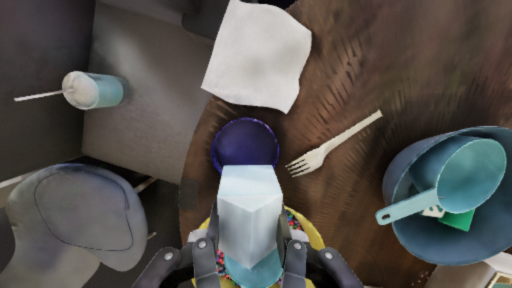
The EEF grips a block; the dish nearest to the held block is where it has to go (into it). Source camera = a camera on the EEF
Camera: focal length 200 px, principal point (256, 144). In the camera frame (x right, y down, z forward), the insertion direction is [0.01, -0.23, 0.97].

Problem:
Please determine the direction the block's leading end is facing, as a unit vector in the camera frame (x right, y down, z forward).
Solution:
[-0.10, -0.33, 0.94]
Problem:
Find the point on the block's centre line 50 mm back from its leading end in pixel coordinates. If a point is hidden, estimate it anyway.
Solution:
(250, 220)
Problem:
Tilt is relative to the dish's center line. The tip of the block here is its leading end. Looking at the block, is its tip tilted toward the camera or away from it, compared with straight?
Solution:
toward
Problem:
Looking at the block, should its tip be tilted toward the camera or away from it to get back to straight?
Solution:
away
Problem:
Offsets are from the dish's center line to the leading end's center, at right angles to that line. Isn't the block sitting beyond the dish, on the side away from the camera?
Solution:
Yes
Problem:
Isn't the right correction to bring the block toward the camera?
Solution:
Yes
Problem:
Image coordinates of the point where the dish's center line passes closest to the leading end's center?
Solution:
(240, 171)
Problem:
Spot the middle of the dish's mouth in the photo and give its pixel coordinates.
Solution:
(244, 152)
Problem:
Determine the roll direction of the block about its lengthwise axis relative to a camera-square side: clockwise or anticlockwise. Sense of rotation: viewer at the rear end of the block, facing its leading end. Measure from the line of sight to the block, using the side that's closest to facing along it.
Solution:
Clockwise
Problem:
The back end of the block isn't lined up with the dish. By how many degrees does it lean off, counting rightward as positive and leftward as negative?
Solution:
+7°
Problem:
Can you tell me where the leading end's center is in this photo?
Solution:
(247, 187)
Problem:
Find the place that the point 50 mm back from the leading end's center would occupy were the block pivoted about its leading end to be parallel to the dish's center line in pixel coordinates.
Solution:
(243, 215)
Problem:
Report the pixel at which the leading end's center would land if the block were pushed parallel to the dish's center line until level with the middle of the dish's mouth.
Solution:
(250, 164)
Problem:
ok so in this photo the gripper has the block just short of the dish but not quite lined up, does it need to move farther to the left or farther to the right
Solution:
farther to the left
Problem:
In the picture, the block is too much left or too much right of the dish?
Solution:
Too much right
